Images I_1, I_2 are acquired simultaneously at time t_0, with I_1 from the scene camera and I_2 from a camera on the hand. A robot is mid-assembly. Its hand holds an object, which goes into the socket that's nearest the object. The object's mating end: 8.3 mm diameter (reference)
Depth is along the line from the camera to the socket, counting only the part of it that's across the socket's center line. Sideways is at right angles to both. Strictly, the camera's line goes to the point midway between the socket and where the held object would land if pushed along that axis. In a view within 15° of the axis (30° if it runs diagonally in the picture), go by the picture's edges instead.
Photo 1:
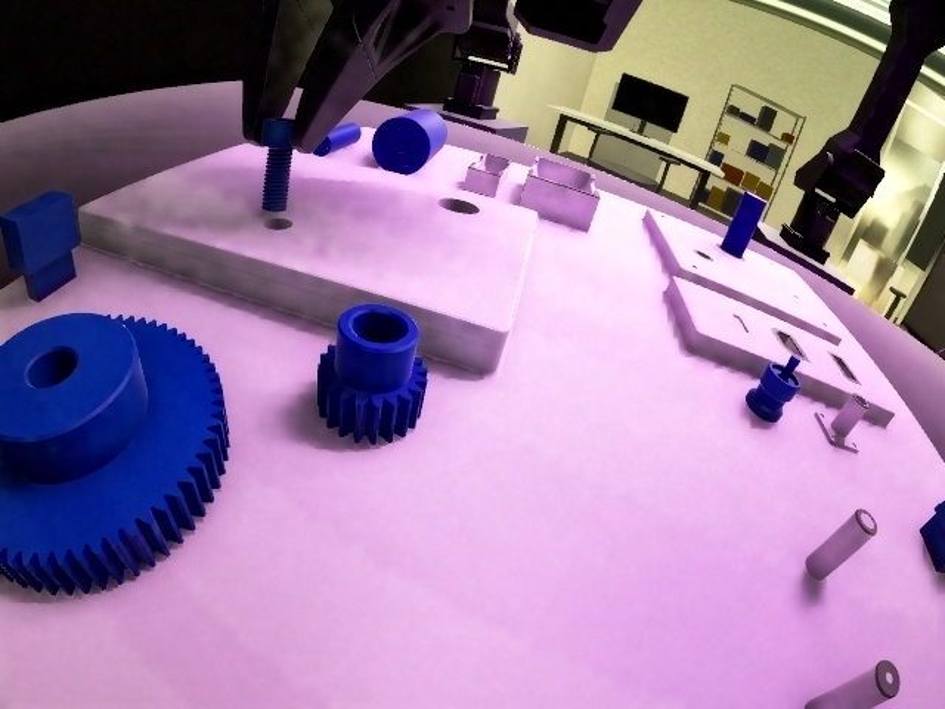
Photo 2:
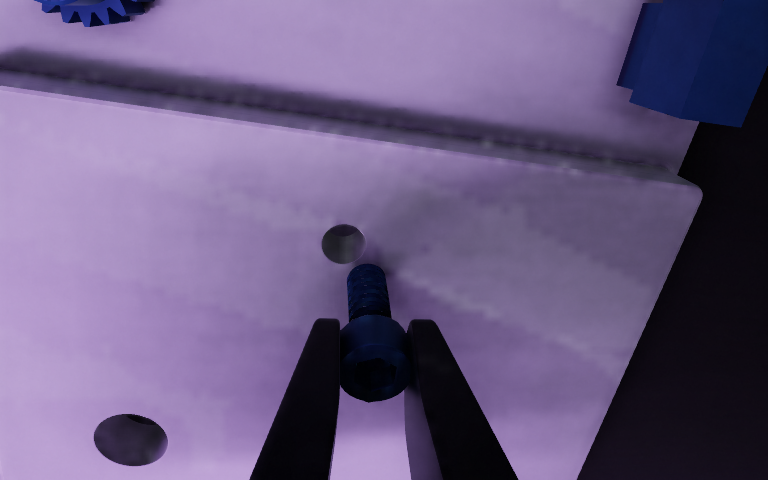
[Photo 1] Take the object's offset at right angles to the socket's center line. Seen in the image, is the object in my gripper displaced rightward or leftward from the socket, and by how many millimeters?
Leftward, 1 mm

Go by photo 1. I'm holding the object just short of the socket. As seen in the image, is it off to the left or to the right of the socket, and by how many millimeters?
To the left, 1 mm

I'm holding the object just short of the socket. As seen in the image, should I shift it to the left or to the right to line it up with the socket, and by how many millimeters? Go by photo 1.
To the right, 1 mm

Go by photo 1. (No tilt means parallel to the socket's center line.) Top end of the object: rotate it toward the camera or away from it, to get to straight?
Toward

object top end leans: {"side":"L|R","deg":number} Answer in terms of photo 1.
{"side":"R","deg":2}

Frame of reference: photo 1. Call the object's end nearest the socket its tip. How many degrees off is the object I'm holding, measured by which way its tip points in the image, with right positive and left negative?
-2°

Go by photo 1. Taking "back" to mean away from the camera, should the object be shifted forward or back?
forward
